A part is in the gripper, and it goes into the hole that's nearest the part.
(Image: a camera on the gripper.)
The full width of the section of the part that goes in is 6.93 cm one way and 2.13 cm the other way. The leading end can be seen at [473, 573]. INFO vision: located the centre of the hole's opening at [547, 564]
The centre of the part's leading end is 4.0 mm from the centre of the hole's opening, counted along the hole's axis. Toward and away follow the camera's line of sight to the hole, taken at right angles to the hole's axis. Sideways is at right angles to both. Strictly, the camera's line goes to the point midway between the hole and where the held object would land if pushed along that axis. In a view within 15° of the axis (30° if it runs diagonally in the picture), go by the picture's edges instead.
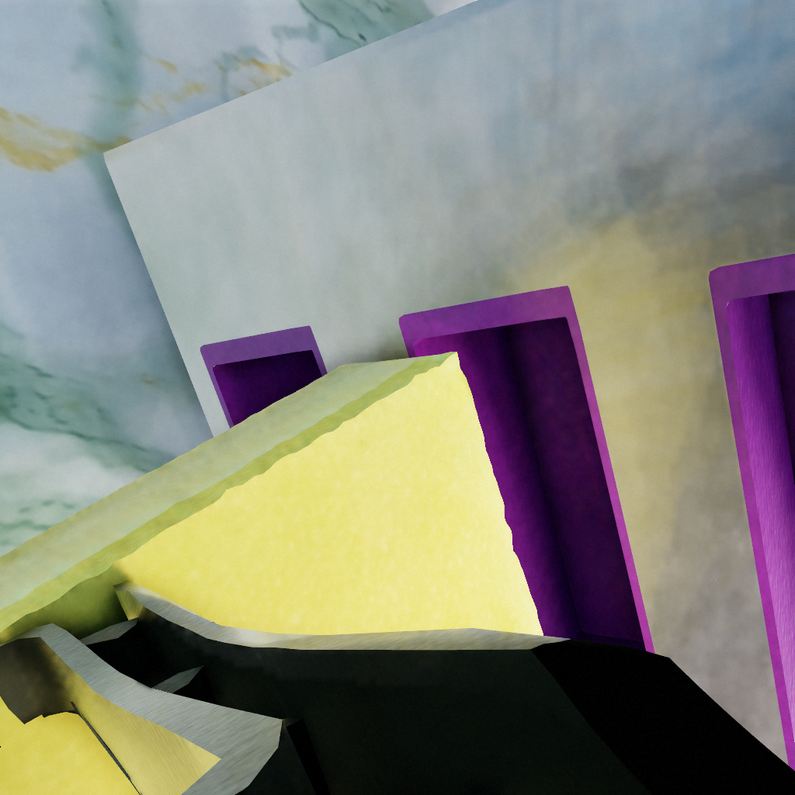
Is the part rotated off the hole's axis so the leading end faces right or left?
Right

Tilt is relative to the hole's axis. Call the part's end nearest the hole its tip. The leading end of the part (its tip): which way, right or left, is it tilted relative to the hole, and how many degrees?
Right, 8°

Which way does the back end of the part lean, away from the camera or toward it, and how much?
Away from the camera, 8 degrees.

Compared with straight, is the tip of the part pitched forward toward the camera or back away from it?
The tip is pitched forward toward the camera.

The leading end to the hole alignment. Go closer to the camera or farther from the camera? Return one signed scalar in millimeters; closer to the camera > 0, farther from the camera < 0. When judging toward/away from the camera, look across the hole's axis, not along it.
6

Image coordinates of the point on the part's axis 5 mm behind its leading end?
[452, 593]

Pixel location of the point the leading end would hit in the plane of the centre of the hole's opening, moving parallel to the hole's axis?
[484, 557]

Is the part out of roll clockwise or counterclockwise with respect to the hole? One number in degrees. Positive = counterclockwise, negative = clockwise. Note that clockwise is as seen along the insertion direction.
1

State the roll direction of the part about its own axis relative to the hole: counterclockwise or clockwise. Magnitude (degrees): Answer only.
Counterclockwise, 1 degree

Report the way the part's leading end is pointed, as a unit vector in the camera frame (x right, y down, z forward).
[0.65, -0.42, 0.63]

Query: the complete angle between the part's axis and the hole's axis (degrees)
12 degrees
